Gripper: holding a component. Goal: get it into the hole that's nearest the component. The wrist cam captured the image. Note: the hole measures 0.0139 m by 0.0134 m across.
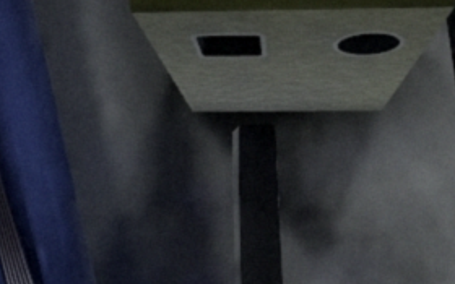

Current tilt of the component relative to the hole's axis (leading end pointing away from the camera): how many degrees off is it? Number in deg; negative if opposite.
-2
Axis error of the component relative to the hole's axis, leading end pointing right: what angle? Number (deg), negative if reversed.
-4
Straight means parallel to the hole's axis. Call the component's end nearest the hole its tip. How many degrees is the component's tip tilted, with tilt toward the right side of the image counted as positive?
-4°
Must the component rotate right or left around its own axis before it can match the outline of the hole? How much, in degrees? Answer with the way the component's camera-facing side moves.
left, 15 deg
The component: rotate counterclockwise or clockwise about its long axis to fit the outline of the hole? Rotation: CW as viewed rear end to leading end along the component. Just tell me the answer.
counterclockwise
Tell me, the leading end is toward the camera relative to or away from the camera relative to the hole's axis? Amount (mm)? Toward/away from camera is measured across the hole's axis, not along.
0 mm
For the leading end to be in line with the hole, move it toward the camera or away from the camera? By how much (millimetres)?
0 mm
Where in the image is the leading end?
(253, 127)
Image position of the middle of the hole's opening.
(230, 46)
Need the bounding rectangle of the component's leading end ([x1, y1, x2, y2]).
[232, 123, 276, 130]
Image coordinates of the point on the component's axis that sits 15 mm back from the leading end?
(256, 194)
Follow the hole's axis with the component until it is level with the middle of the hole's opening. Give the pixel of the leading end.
(255, 46)
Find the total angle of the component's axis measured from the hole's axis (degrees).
4 deg
